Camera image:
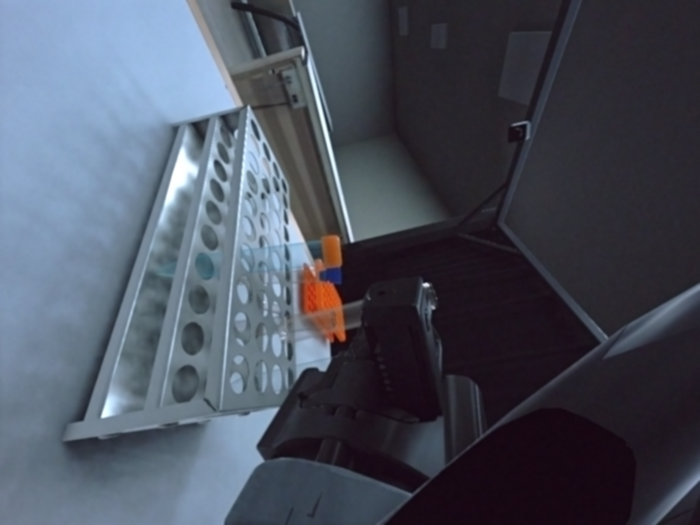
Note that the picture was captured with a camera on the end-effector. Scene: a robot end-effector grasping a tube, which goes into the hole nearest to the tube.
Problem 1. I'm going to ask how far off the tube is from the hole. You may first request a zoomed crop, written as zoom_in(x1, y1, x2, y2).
zoom_in(210, 290, 350, 430)
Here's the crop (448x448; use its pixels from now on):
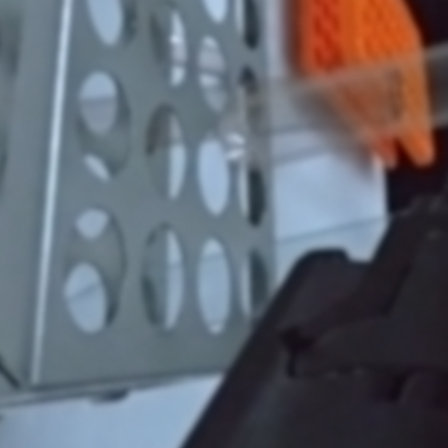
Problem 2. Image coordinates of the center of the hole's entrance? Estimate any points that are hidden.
[167, 151]
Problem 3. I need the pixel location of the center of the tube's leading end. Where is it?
[222, 139]
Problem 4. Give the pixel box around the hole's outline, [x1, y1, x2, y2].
[145, 105, 188, 199]
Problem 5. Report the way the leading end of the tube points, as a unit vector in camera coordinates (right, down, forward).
[-0.96, 0.27, 0.13]
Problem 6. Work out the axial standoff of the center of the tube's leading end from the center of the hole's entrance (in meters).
0.0107 m
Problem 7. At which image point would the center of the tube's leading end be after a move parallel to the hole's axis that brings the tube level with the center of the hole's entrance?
[171, 149]
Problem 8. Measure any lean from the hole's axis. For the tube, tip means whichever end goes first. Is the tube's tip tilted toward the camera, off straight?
No.
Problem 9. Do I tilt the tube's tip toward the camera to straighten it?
Yes.
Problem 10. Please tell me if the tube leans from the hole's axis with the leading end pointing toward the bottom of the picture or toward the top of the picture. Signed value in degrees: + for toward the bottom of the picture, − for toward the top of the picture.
3.1
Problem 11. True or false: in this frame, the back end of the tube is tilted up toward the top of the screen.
True
